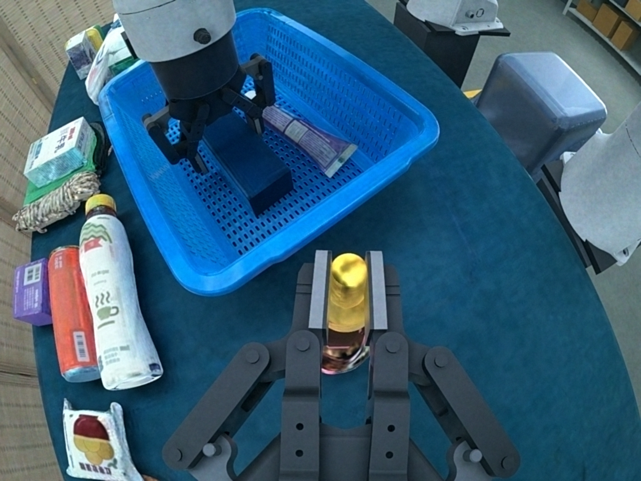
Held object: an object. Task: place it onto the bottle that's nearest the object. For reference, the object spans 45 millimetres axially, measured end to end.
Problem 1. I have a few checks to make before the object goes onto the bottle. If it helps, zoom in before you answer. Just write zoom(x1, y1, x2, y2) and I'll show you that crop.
zoom(230, 240, 400, 410)
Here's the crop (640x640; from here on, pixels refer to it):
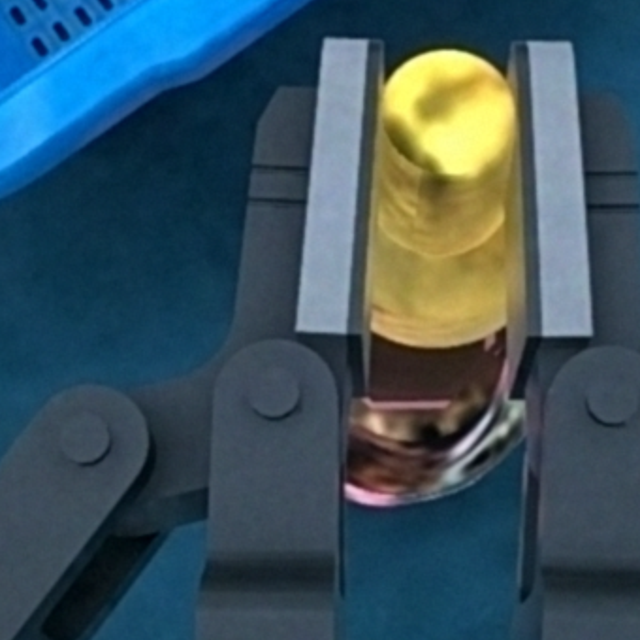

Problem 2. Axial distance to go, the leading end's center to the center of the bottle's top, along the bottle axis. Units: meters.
Hard to tell from nearly end-on: probably 0.0000 to 0.0150 m. A look from the side would settle it.
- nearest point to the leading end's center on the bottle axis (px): [411, 305]
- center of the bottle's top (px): [409, 310]
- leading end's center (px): [434, 232]
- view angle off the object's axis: 18°
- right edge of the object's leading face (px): [552, 229]
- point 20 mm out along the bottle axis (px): [414, 288]
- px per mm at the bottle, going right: 6.7
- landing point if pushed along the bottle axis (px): [432, 240]

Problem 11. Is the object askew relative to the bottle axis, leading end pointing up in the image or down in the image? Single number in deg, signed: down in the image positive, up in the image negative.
+5

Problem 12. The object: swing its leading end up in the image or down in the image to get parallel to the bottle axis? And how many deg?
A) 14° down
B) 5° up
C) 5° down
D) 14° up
B
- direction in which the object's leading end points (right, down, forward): [0.03, 0.48, 0.88]

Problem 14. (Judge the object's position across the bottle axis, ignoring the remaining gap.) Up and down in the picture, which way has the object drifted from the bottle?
Up

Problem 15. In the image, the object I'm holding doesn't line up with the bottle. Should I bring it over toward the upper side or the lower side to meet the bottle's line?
lower
